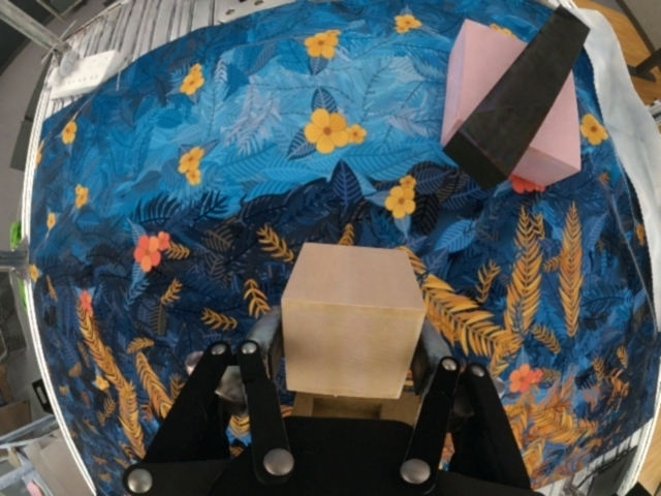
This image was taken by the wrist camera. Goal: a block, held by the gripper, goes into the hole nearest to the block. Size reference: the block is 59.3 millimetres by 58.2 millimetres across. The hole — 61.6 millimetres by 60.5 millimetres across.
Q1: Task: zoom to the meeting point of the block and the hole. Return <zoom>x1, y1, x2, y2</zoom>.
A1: <zoom>100, 116, 480, 496</zoom>
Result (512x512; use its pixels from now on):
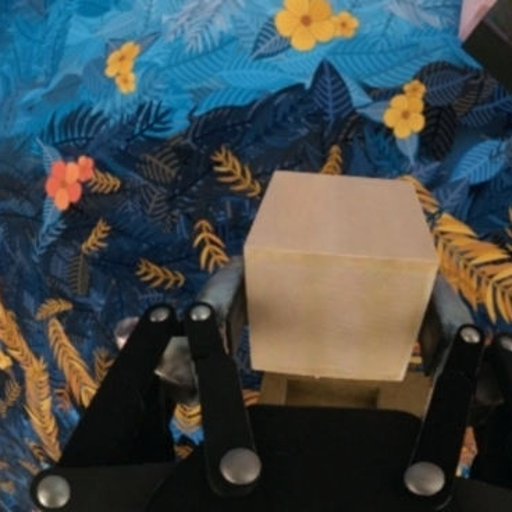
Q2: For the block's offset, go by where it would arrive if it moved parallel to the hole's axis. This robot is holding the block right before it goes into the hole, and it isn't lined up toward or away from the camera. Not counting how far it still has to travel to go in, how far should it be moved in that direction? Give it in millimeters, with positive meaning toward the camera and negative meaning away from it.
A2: -7.4 mm
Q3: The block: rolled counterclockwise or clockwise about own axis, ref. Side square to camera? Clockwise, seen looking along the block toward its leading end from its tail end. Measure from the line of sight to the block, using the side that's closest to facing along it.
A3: Counterclockwise
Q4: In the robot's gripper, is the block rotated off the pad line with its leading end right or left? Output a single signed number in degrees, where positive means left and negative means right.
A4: -1
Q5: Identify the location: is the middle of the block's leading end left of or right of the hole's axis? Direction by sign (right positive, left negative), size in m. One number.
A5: -0.0060
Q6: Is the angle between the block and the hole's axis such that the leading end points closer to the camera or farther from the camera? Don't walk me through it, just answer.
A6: Farther
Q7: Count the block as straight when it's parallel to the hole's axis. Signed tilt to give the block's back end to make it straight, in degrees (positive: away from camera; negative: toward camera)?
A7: +2°
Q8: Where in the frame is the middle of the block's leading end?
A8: (330, 326)
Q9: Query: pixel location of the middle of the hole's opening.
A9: (330, 420)
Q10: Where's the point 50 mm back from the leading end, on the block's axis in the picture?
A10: (341, 231)
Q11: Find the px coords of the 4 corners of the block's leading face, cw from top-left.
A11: (274, 279), (391, 288), (402, 381), (251, 369)
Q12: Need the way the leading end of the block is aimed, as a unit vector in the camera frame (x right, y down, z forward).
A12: [-0.05, 0.91, 0.41]
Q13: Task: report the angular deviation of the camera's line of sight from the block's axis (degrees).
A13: 44 degrees
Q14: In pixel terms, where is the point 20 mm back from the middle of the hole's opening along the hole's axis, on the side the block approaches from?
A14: (332, 403)
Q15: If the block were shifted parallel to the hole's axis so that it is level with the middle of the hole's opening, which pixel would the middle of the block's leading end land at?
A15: (318, 429)
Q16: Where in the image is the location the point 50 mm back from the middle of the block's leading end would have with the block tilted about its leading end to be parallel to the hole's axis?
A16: (340, 228)
